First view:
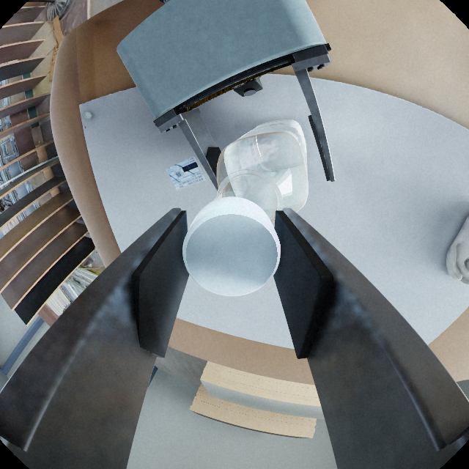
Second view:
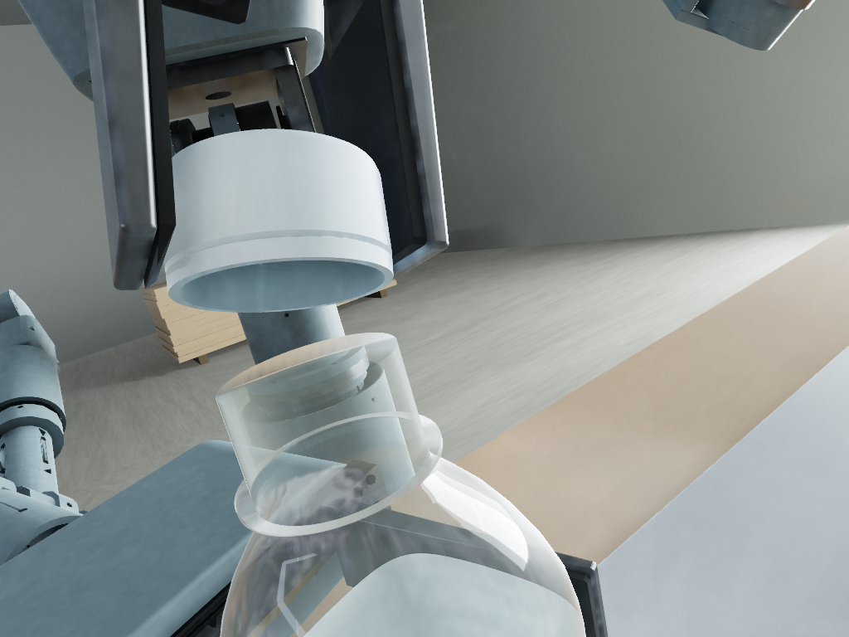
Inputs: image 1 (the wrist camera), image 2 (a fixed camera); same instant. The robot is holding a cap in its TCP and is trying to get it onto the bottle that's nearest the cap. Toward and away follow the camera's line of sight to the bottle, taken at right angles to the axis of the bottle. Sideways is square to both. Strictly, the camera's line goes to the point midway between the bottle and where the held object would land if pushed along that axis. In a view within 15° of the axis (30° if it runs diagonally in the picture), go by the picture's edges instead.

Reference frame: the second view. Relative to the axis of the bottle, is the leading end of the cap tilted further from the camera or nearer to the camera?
nearer
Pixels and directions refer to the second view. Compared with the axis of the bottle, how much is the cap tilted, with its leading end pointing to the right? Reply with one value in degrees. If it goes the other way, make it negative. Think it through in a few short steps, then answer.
Leading end at [287, 289]
20 mm back along its center line: [276, 181]
If it were straight, that would be at [249, 173]
The difference has a component of 23.8 px to the right
At about 5.94 px/mm, that's 23.8 / 5.94 = 4.0 mm
Its rear end leans asin(4.0 / 20) = 12° that way, so its leading end points to the left
Answer: -12
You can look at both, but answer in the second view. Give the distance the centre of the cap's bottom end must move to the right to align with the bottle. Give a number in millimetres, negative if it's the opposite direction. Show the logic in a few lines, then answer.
Leading end at [287, 289], bottle at [309, 364]
Gap along the axis ≈ 14.1 mm
Pushed straight on, it lands at [311, 364]
Its miss has a component of 2.3 px to the right
Scale that way ≈ 5.72 px/mm
Offset = 2.3 / 5.72 = 0.4 mm
Answer: -0.4
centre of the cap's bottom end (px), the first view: [231, 237]
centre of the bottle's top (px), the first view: [239, 220]
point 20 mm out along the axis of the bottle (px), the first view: [227, 244]
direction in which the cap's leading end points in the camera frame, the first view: [0.00, -0.38, 0.93]
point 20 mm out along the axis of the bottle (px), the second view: [274, 256]
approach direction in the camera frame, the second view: [0.25, 0.94, 0.23]
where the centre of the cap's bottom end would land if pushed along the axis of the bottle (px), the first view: [240, 220]
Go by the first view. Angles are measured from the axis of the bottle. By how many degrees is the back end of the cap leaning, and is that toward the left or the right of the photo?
10°, toward the right.
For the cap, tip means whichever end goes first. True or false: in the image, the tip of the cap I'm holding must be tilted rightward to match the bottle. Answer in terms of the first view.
True
